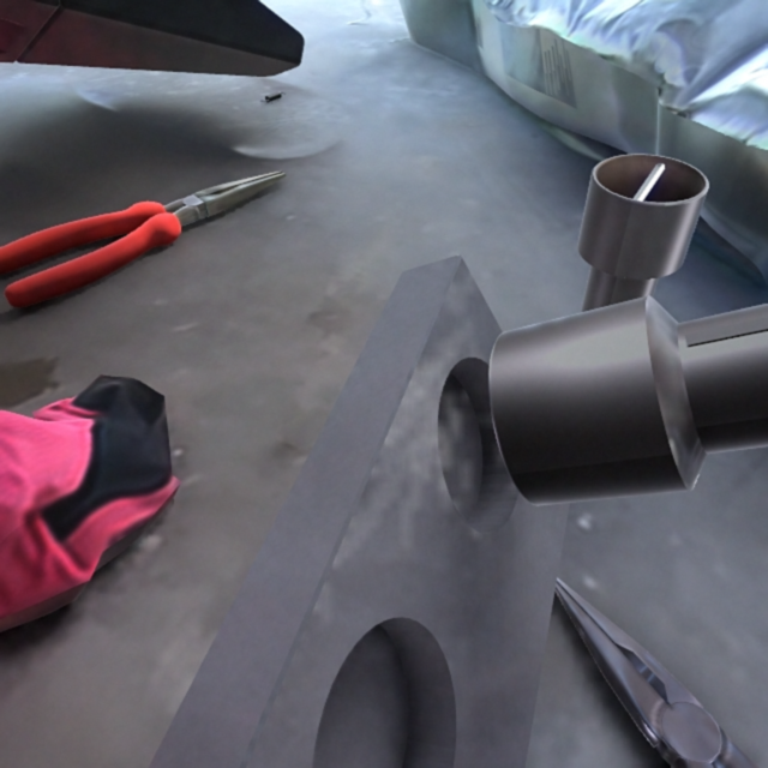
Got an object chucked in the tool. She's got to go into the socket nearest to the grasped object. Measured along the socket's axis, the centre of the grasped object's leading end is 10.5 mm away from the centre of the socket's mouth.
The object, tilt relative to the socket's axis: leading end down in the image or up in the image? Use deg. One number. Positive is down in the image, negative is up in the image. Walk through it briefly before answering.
Leading end at (524, 417)
30 mm back along its center line: (668, 392)
If it were straight, that would be at (667, 400)
The difference has a component of 8.2 px up in the image
At about 5.1 px/mm, that's 8.2 / 5.1 = 1.6 mm
Its rear end leans asin(1.6 / 30) = 3° that way, so its leading end points down in the image
=> 3
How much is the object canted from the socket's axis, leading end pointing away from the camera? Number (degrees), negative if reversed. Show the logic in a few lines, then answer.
If it were straight, the object would be seen about 67° from end-on
It's seen about 71° from end-on
Its rear end leans 71 - 67 = 4° away from the camera, so its leading end points toward the camera
=> -4
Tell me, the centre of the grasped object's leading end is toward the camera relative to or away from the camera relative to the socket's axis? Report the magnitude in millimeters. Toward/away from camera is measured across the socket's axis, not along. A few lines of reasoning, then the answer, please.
Leading end at (524, 417), socket at (483, 443)
Gap along the axis ≈ 10.5 mm
Pushed straight in, it lands at (482, 422)
Its miss has a component of 0.9 px away from the camera
Scale that way ≈ 1.99 px/mm
Offset = 0.9 / 1.99 = 0.5 mm
=> Away, 0.5 mm
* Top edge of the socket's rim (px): (473, 357)
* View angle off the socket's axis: 63°
